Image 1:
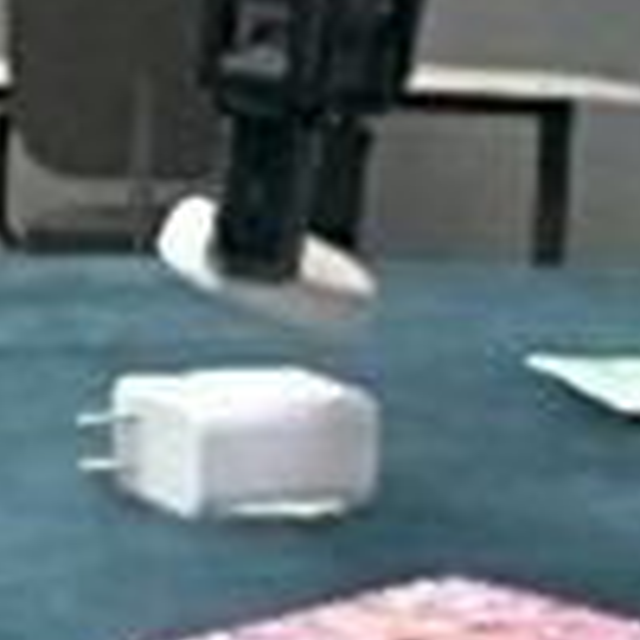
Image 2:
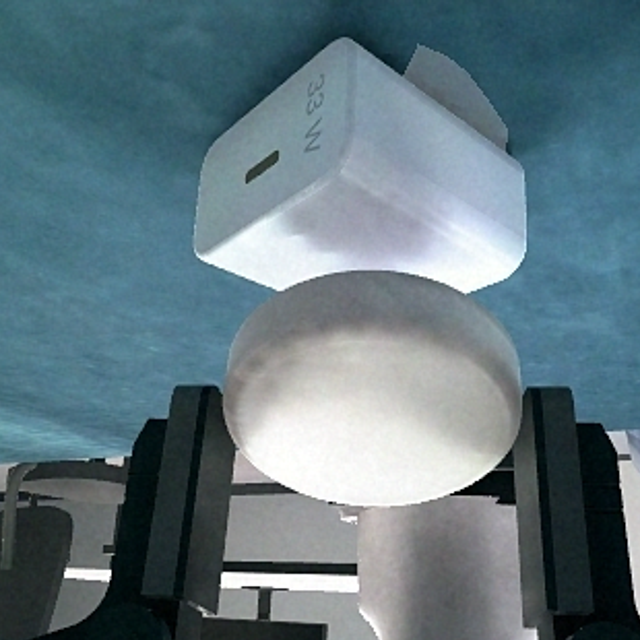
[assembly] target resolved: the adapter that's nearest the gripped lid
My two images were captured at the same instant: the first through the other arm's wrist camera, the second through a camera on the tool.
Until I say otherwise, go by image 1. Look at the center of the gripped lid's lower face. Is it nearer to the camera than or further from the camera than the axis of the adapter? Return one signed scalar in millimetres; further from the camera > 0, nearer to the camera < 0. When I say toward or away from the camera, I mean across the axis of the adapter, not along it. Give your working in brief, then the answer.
Image 1: leading end at (260, 288), adapter at (244, 386)
Image 2: leading end at (371, 382), adapter at (356, 269)
Let g be the gap along the axis, d the offset away from image 1's camera, and s the offset to the right in image 1
s ≈ 3.6 mm
In image 1 it looks 25.2 mm out along the axis: 0.99 g + 0.17 d = 25.2
In image 2 it looks 3.9 mm across the axis (right is positive): -0.94 d - 0.34 s = 3.9
Solving: g = 26.4 mm, d = -5.5 mm
Final answer: -5.5
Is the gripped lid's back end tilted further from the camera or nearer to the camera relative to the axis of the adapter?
Nearer
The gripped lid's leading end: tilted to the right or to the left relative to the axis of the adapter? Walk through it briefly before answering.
Leading end at (260, 288)
10 mm back along its center line: (277, 253)
If it were straight, that would be at (261, 249)
The difference has a component of 15.5 px to the right
At about 4.04 px/mm, that's 15.5 / 4.04 = 3.8 mm
Its back end leans asin(3.8 / 10) = 22° that way, so its leading end points to the left
Final answer: Left
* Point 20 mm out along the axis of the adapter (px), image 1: (245, 310)
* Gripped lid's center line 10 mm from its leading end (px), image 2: (370, 422)
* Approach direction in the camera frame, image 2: [0.05, -0.96, 0.27]
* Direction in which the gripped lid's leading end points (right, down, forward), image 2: [0.07, -0.77, 0.63]
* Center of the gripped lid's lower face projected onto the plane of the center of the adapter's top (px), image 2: (375, 258)
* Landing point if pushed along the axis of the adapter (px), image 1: (258, 389)
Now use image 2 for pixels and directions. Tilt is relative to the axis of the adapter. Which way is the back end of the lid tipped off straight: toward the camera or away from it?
The back end is tipped toward the camera.
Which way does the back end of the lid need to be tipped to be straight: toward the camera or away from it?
The back end needs to be tipped away from the camera.
